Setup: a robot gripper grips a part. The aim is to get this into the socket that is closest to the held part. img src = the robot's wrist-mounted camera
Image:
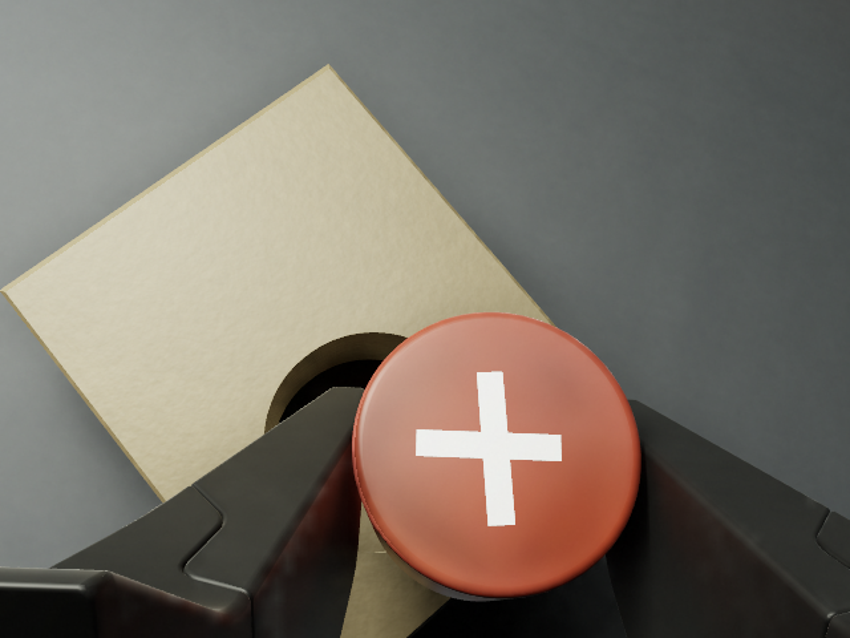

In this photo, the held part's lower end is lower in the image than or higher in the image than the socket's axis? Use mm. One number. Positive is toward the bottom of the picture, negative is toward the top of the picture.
7.1

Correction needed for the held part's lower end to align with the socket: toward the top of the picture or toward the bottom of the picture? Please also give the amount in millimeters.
up, 7.1 mm

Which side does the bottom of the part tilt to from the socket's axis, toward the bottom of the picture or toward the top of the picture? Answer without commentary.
down

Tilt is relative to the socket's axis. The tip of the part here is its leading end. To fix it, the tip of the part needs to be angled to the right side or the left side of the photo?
It needs to be angled to the left side.

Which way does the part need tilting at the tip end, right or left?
Left

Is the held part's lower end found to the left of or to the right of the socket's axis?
right

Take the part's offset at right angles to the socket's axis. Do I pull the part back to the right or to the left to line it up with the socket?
left

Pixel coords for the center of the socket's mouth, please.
(376, 439)

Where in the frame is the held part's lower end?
(473, 488)

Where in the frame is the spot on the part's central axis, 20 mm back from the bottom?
(490, 462)

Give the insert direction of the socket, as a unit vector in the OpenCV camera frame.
[-0.10, 0.24, 0.96]

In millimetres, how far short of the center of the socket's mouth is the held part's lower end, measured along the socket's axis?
Hard to tell when looking along the axis: about 2 to 16 mm. A look from the side would settle it.

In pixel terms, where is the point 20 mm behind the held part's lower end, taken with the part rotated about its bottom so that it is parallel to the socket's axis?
(500, 476)

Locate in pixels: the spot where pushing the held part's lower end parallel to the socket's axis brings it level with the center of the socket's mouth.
(466, 491)

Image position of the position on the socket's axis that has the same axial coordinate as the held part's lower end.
(378, 433)

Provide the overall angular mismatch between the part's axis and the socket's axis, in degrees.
5.3 degrees
